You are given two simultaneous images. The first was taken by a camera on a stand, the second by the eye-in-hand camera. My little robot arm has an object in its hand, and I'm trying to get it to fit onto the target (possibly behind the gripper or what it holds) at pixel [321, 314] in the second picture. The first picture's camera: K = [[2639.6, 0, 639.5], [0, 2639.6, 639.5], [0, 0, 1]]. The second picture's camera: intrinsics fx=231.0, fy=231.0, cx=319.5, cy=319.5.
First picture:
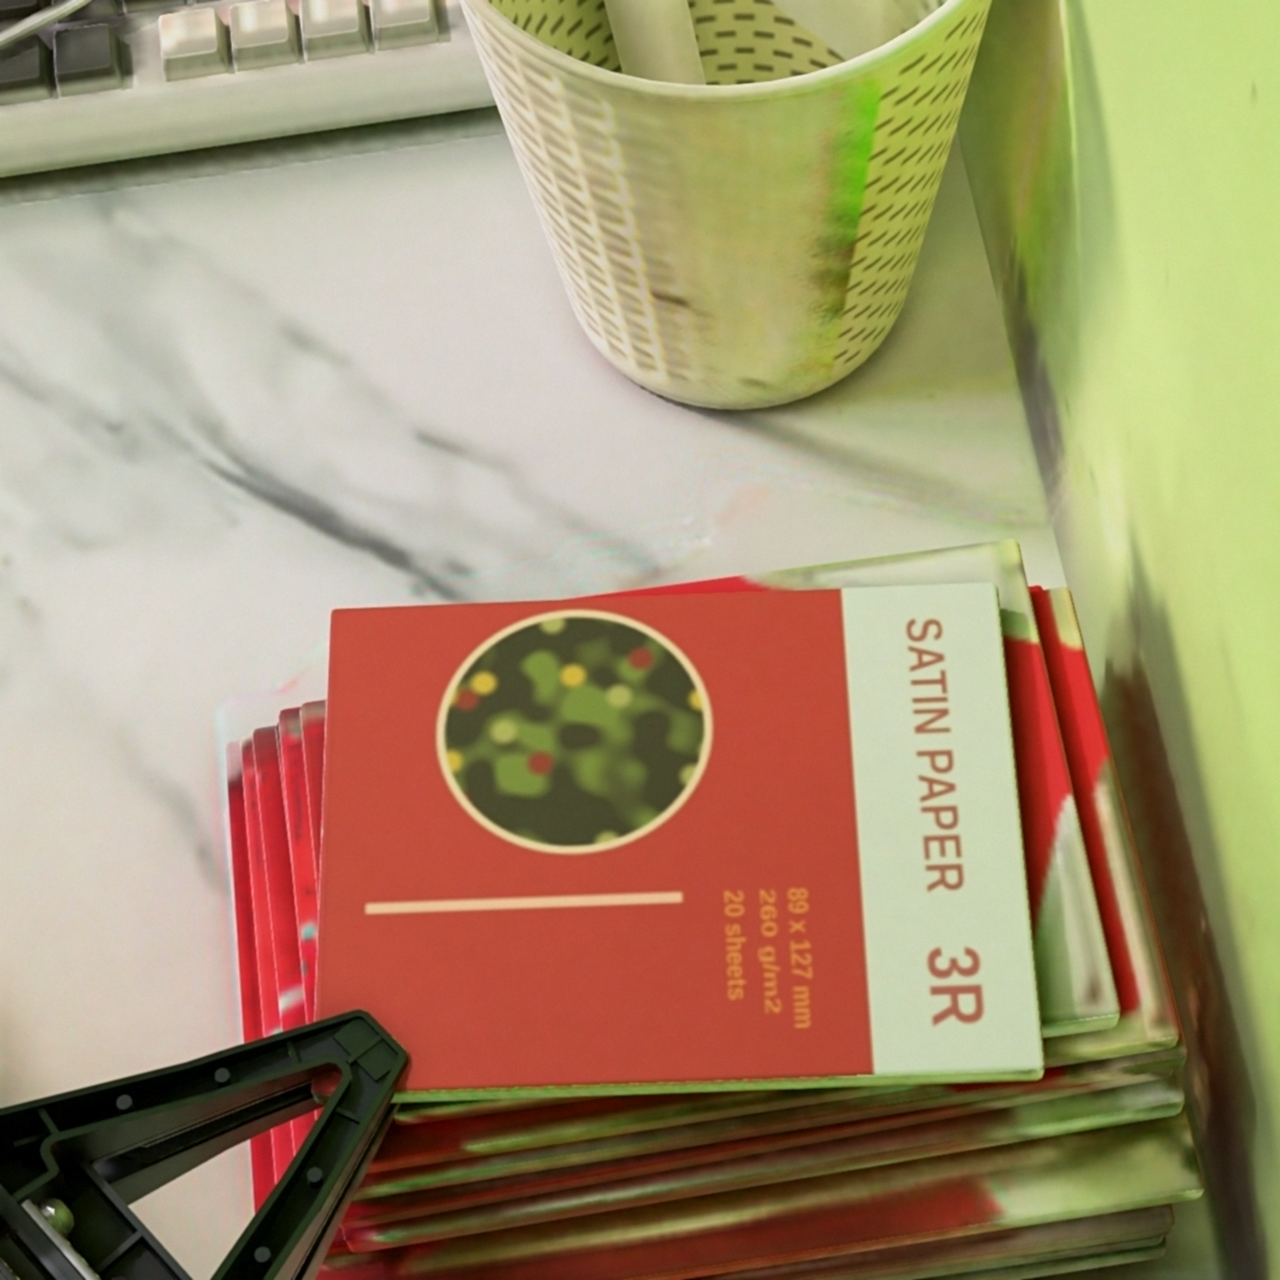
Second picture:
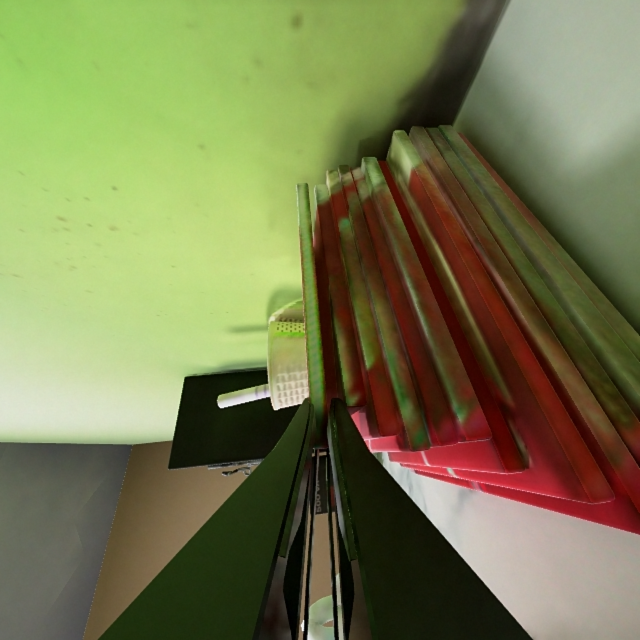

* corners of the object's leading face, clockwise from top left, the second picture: x=308, y=181, x=331, y=448, x=321, y=430, x=310, y=279
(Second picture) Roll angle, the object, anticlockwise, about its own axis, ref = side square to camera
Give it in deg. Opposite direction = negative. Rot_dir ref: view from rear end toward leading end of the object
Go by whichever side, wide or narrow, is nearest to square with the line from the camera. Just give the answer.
+21
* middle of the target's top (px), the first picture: x=718, y=811
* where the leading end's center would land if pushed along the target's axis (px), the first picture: x=671, y=850
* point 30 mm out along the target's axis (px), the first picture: x=714, y=749
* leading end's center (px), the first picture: x=670, y=840
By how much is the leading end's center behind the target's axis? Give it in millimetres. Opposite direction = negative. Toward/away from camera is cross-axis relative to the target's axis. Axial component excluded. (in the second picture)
-11.2
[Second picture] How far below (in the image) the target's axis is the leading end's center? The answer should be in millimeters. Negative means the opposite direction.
+5.9
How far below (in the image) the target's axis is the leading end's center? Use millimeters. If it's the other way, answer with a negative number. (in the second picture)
+5.9
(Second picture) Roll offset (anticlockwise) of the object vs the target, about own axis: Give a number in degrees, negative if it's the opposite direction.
-6
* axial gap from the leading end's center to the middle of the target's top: 5.2 mm
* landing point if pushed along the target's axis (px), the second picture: x=323, y=323
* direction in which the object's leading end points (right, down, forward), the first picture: [0.04, 0.47, 0.88]
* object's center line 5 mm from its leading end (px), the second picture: x=308, y=324
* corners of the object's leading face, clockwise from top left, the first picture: x=333, y=622, x=995, y=596, x=1043, y=1082, x=315, y=1107
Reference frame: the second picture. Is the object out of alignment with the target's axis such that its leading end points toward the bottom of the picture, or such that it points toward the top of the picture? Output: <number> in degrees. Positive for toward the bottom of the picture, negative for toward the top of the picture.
0
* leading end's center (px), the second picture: x=315, y=323
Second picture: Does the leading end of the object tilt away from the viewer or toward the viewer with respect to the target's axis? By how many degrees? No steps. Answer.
toward, 1 degree
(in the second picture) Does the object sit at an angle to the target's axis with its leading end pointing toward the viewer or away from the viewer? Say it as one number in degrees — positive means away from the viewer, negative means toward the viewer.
-1
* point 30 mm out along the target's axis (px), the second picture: x=279, y=317
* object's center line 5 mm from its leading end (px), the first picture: x=669, y=830
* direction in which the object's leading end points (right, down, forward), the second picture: [1.00, -0.06, 0.06]
